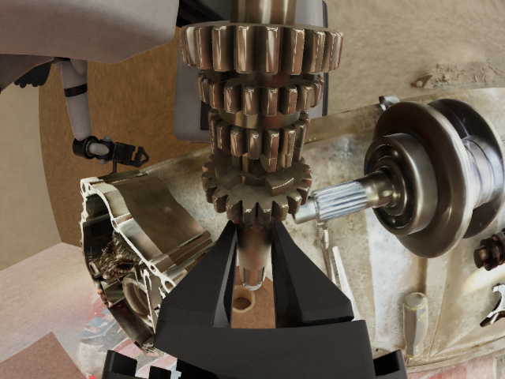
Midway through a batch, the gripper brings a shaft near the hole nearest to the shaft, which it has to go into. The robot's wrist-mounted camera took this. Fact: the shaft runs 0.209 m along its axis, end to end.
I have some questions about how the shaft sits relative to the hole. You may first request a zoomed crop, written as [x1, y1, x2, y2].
[200, 230, 300, 330]
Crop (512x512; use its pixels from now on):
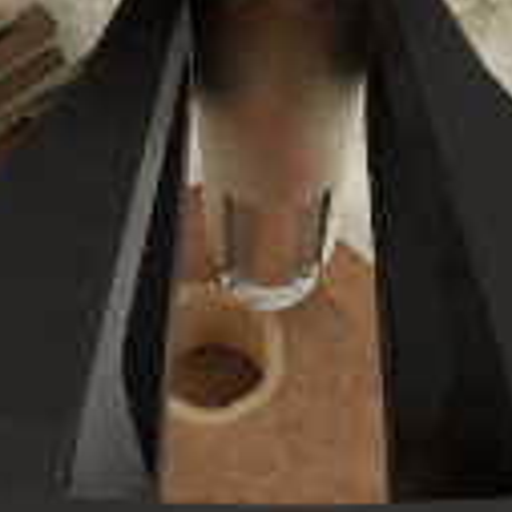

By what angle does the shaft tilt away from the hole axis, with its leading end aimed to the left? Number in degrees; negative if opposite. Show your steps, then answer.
Leading end at [268, 266]
50 mm back along its center line: [274, 128]
If it were straight, that would be at [273, 131]
The difference has a component of 1.8 px to the right
At about 7.47 px/mm, that's 1.8 / 7.47 = 0.2 mm
Its back end leans asin(0.2 / 50) = 0° that way
Answer: 0

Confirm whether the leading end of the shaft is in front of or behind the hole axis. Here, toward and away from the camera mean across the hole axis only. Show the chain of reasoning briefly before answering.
Leading end at [268, 266], hole at [208, 351]
Gap along the axis ≈ 18.1 mm
Pushed straight in, it lands at [267, 301]
Its miss has a component of 48.9 px away from the viewer
Scale that way ≈ 5.04 px/mm
Offset = 48.9 / 5.04 = 9.7 mm
Answer: Behind

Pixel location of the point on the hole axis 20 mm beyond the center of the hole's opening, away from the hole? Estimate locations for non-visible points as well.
[204, 317]

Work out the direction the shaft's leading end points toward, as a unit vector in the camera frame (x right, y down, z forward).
[-0.02, 0.71, 0.70]

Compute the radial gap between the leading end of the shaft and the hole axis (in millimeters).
14.7 mm
